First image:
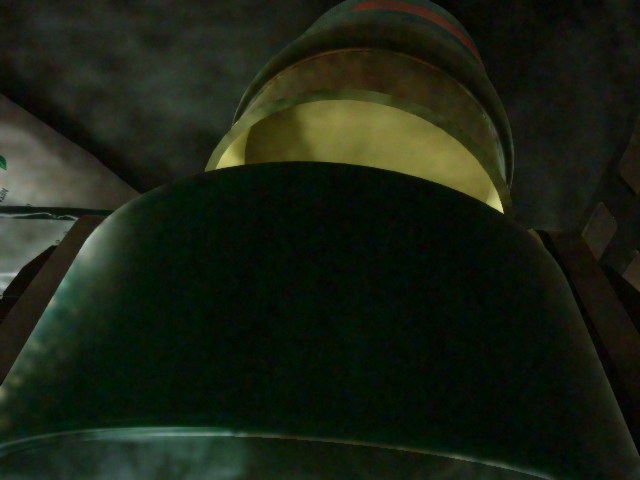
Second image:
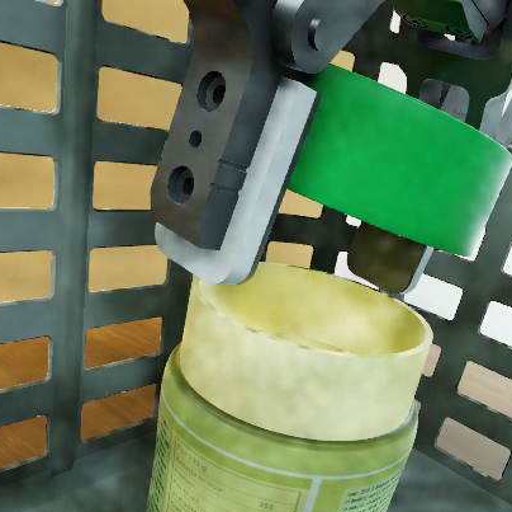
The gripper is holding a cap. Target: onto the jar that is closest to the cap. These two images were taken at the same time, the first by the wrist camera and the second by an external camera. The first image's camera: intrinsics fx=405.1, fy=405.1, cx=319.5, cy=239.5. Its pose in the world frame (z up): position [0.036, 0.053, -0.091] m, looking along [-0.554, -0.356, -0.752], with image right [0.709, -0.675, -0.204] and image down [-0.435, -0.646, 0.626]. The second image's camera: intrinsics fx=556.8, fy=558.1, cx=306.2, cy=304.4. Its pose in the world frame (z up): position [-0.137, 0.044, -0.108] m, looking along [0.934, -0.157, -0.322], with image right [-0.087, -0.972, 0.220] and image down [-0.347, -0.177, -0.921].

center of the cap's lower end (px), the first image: (316, 354)
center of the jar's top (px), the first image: (346, 244)
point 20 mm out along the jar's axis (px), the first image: (327, 322)
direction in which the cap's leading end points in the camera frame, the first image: [0.06, -0.71, 0.70]
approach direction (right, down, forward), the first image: [0.20, -0.63, 0.75]
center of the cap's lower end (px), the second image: (336, 197)
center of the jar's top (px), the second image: (314, 301)
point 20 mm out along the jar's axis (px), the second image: (332, 225)
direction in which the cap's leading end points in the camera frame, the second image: [-0.38, 0.89, 0.25]
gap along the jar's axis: 27 mm
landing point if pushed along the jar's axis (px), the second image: (311, 301)
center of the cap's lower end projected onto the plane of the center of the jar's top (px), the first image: (344, 241)

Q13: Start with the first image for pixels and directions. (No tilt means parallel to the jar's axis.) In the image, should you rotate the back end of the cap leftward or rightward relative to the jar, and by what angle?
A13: Leftward, 9.0°

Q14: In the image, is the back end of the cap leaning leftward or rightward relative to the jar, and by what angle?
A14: Rightward, 9.0°

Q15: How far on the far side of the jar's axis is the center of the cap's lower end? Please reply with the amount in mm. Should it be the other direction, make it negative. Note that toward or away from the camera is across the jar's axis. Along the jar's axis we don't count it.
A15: -1

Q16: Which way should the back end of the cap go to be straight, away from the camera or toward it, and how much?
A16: Toward the camera, 4.1 degrees.

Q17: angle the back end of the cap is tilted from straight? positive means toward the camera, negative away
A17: -4.1°

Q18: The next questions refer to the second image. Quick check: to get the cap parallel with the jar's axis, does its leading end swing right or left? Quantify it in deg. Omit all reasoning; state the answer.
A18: 9.1° right

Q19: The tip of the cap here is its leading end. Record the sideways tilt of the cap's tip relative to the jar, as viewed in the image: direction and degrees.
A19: Left, 9.1°
